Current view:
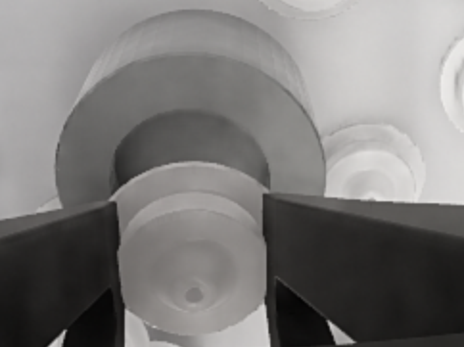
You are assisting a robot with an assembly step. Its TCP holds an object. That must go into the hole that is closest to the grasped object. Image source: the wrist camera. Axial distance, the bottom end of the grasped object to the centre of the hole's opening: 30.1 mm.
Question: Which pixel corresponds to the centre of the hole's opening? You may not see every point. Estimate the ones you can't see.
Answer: (189, 183)
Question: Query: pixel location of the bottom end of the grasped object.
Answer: (192, 247)
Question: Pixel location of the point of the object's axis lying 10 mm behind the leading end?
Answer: (193, 288)
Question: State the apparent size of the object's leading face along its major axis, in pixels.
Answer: 199
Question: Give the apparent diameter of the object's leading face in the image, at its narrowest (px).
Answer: 166
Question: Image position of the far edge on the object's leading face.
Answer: (185, 324)
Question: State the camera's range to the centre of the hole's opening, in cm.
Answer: 13.5 cm
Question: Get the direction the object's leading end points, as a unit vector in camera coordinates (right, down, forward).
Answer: [-0.03, -0.48, 0.88]
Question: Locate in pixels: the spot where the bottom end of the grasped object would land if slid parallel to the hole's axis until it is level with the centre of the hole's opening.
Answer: (199, 153)
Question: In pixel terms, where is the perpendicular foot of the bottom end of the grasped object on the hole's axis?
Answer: (179, 281)
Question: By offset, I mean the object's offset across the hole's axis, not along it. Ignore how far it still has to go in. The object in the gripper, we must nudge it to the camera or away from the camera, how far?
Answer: Away from the camera, 6.3 mm.
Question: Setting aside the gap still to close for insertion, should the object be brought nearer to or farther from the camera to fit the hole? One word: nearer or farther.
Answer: farther
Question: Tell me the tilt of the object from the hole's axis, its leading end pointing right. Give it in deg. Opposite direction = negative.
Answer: -3
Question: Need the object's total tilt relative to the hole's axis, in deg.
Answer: 4
